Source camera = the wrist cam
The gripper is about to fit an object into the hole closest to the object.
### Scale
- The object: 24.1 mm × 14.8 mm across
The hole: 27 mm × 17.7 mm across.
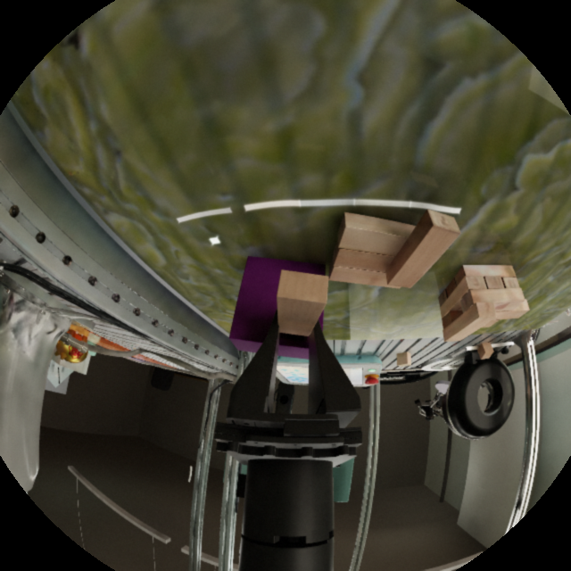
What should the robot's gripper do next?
Tilt the object's rear end 4° to the far side, pivoting on its leading end. Shift the object 2.1 mm left. Then push it straight in.

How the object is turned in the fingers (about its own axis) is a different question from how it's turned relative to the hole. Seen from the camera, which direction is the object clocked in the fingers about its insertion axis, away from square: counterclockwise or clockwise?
clockwise

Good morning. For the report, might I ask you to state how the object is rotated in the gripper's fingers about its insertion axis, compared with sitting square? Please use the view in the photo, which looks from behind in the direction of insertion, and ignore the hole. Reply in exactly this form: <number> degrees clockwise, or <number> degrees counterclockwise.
6 degrees clockwise
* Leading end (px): (294, 325)
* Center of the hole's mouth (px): (291, 328)
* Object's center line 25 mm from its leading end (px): (296, 316)
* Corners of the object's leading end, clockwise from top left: (281, 314), (311, 318), (308, 336), (278, 332)
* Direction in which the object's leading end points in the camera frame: [-0.02, 0.42, 0.91]
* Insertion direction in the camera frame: [-0.03, 0.48, 0.88]

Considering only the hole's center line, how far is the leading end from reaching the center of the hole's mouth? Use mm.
Can't tell exactly from this far: roughly 0 to 12 mm. A closer look would help.
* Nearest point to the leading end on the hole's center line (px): (292, 325)
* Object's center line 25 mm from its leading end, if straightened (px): (297, 313)
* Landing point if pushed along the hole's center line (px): (294, 328)
